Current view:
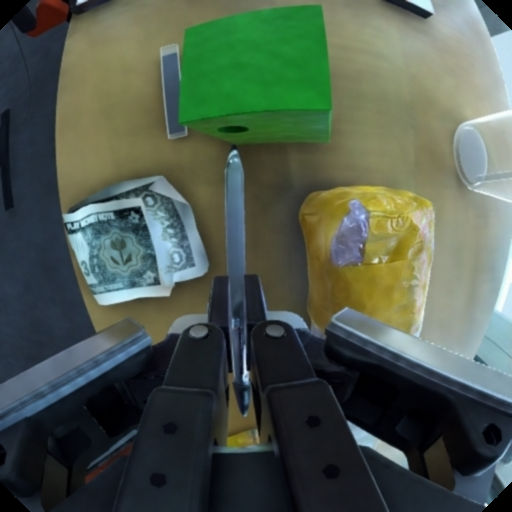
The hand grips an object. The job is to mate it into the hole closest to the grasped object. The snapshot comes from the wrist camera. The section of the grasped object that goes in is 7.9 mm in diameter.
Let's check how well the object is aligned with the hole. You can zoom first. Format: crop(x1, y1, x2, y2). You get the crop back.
crop(170, 110, 300, 240)
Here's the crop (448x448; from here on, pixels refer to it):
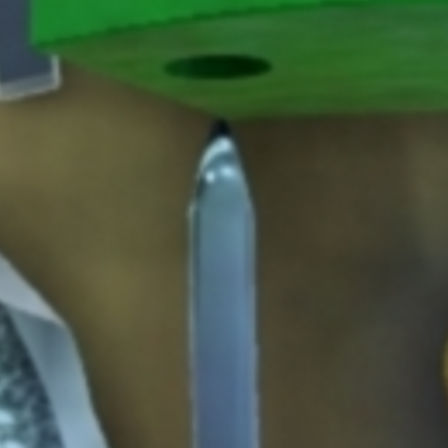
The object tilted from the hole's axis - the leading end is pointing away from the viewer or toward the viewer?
away
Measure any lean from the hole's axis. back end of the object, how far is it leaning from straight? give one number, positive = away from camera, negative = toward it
-6°
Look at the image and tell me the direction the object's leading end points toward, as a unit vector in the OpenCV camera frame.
[-0.02, -0.98, -0.19]
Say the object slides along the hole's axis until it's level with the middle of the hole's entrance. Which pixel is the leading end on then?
(220, 64)
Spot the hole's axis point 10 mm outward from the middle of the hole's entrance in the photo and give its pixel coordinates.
(217, 143)
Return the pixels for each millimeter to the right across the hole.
8.0
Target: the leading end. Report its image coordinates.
(220, 120)
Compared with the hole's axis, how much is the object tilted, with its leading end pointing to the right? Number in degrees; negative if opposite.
0
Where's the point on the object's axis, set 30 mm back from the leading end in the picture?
(225, 360)
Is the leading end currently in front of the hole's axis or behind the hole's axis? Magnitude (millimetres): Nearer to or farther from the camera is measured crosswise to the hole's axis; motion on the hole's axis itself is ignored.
in front, 1.6 mm
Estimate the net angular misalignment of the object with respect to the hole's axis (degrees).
6 degrees
